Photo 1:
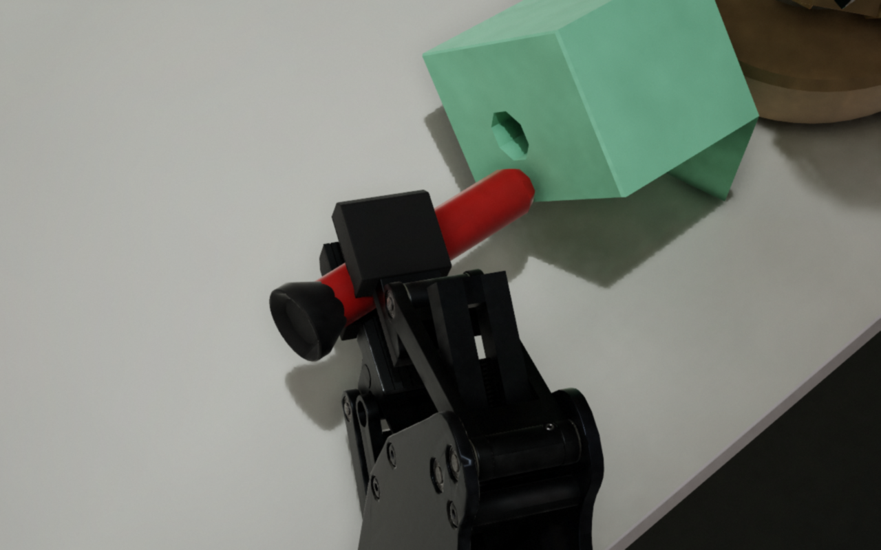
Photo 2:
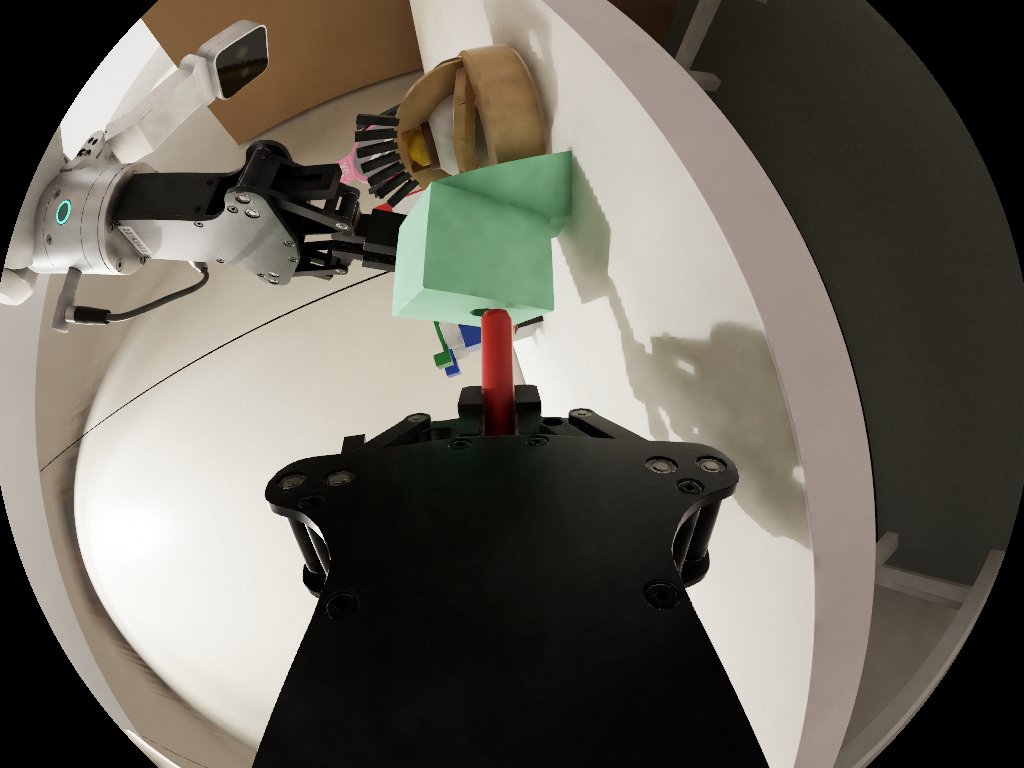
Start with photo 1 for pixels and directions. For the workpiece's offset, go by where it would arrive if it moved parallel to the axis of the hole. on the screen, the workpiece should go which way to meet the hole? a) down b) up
b
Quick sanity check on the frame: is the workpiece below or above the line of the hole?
Below
